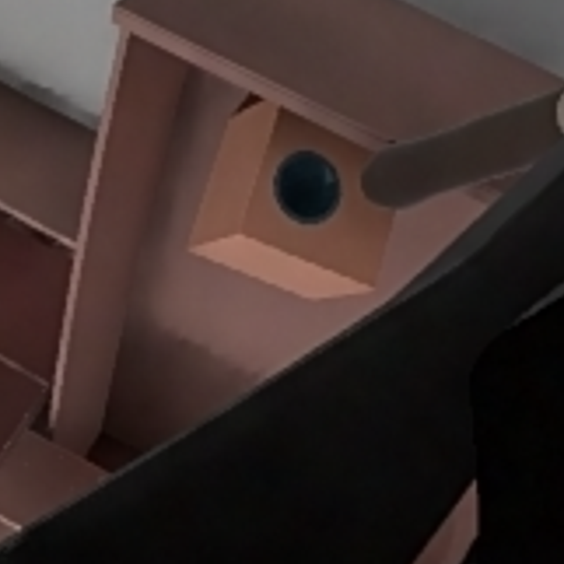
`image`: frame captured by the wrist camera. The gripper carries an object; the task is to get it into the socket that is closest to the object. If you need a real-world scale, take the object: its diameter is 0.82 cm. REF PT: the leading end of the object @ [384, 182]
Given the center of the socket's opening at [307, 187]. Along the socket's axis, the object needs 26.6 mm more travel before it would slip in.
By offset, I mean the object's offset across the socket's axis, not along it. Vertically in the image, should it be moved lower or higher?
Higher
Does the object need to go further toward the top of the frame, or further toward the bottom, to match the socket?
Further toward the top
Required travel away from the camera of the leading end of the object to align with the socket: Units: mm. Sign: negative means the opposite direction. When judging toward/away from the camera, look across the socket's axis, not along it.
3
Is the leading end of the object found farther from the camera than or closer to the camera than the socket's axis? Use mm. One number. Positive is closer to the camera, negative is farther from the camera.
3
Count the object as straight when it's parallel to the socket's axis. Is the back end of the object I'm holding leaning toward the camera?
Yes.
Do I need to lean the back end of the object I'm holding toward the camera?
No.
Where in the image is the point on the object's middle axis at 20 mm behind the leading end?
[457, 157]
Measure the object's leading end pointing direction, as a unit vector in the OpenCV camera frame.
[-0.53, 0.17, 0.83]
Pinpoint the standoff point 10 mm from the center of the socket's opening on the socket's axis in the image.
[337, 177]
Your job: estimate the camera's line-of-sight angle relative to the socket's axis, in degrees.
27
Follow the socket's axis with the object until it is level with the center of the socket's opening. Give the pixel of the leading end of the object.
[297, 208]
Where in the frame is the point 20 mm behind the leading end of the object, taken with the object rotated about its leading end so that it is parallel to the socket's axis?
[469, 155]
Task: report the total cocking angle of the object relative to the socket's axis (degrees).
5
